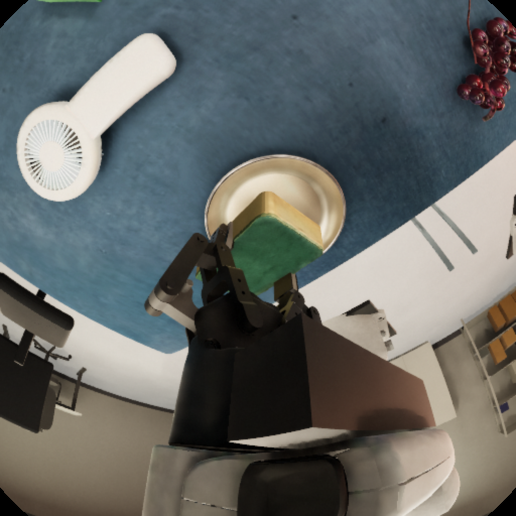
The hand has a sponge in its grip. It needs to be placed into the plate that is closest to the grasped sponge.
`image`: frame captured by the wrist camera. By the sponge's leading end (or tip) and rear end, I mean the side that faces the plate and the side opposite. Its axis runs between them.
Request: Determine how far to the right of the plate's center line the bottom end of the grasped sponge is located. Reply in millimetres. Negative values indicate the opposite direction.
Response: -22.4
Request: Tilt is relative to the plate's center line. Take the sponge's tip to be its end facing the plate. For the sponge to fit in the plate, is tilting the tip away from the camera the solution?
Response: Yes
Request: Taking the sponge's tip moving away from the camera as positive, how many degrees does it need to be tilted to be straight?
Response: 7°
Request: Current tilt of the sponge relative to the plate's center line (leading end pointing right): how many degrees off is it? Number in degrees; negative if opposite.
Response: 6
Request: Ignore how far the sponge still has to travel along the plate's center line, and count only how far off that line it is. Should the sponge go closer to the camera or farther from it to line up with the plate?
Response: Closer
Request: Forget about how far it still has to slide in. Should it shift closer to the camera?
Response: Yes
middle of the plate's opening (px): (277, 224)
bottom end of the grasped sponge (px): (256, 242)
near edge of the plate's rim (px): (269, 158)
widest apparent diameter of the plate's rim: 136 px
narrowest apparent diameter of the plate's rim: 111 px
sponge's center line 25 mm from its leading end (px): (255, 263)
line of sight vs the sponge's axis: 48 degrees
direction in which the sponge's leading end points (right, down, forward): [0.02, -0.79, 0.62]
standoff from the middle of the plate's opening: 12.7 mm
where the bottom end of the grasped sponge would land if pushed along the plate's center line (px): (255, 234)
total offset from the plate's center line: 23.9 mm
